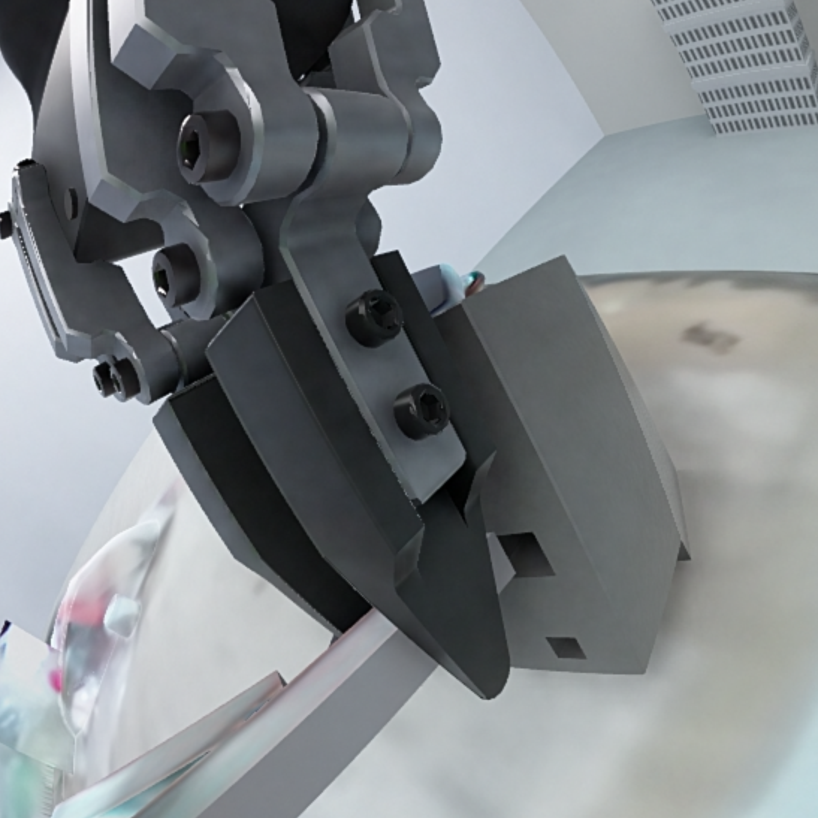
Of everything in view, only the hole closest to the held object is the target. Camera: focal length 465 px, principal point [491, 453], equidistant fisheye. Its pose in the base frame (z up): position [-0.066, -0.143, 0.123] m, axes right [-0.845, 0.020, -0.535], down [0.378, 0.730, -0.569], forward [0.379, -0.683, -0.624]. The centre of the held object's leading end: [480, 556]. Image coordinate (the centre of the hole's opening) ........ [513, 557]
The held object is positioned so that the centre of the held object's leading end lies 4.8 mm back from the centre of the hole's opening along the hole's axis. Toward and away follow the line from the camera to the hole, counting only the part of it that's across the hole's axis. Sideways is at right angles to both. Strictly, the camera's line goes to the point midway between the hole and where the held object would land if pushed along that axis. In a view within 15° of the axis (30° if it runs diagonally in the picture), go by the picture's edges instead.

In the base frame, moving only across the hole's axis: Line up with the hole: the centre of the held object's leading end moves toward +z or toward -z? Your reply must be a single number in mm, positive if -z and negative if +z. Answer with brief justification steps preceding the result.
Move to the right ≈ 4.7 mm, along [-0.54, 0.51, -0.67]
Move away from the viewer ≈ 1.1 mm, along [0.79, 0.03, -0.62]
z: 4.7 × -0.67 + 1.1 × -0.62 = -3.8 mm
Answer: 3.8

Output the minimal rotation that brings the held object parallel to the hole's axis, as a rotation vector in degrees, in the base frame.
[-7, 3, -1]

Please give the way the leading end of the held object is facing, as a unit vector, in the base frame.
[-0.26, -0.81, -0.53]

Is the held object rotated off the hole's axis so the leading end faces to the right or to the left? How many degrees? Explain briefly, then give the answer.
Leading end at [480, 556]
50 mm back along its center line: [252, 787]
If it were straight, that would be at [283, 814]
The difference has a component of 37.6 px to the left
At about 8.8 px/mm, that's 37.6 / 8.8 = 4.3 mm
Its rear end leans asin(4.3 / 50) = 5° that way, so its leading end points to the right
Answer: Right, 5°

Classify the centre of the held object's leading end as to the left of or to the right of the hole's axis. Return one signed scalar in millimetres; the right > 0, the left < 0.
-4.7

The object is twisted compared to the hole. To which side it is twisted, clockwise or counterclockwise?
Counterclockwise

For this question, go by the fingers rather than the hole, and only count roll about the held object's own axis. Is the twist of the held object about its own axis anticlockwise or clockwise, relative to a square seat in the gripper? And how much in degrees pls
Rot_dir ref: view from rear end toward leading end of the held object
Anticlockwise, 5°

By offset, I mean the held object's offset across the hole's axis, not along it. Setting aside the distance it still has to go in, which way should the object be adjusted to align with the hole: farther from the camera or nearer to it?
Farther

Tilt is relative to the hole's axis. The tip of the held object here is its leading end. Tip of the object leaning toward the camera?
No

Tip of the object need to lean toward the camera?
Yes

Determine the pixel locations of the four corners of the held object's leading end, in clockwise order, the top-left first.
[445, 541], [494, 531], [516, 572], [467, 579]

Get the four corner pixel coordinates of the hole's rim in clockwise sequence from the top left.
[471, 538], [532, 531], [556, 575], [496, 578]

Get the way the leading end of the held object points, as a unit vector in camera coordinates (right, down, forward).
[0.48, -0.39, 0.79]

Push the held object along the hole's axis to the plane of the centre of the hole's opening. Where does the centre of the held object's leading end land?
[492, 538]
